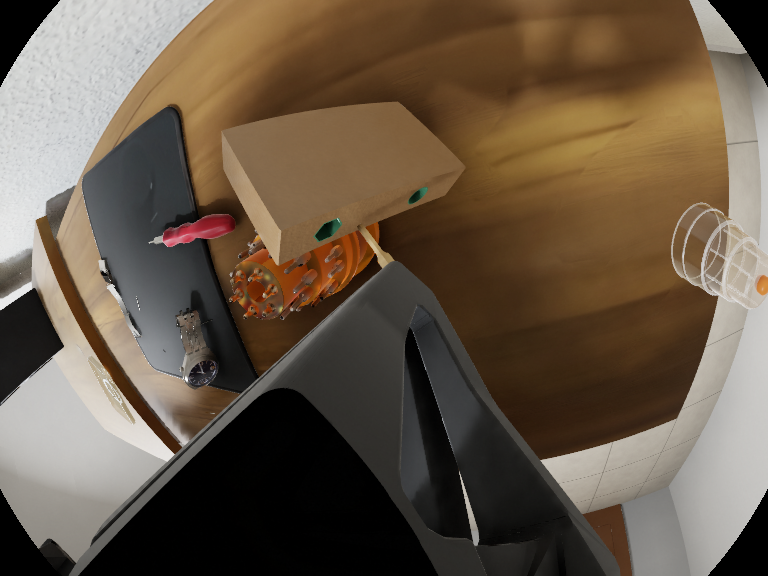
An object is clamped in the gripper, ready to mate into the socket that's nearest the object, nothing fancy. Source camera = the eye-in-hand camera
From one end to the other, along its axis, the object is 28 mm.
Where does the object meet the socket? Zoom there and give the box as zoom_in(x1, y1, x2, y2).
zoom_in(290, 170, 410, 290)
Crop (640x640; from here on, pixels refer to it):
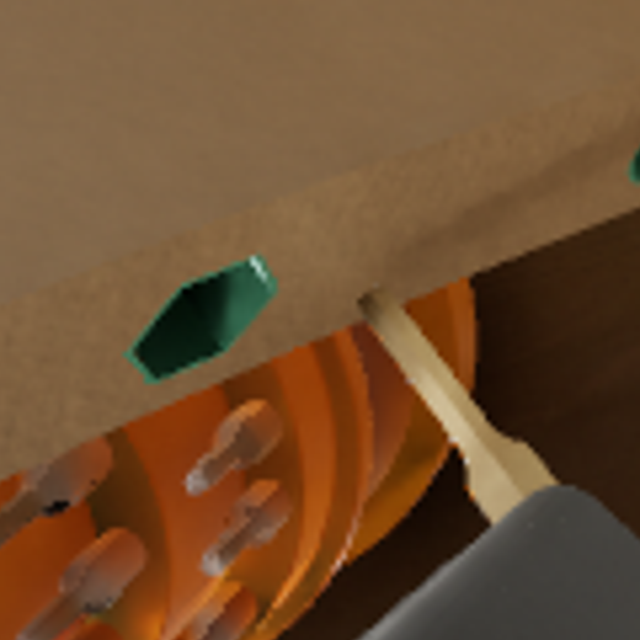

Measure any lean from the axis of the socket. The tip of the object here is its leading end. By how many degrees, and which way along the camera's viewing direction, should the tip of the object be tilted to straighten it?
9° away from the camera

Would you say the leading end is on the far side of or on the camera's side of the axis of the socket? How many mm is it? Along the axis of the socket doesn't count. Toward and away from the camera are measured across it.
7.2 mm to the far side

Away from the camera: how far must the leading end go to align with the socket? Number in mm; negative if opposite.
-7.2
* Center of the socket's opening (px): [203, 321]
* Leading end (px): [365, 290]
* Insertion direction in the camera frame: [-0.58, -0.80, 0.17]
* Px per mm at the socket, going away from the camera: 9.4
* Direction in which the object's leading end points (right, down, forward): [-0.59, -0.81, 0.00]
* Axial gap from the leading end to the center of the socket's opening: 0.5 mm
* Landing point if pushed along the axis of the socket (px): [359, 282]
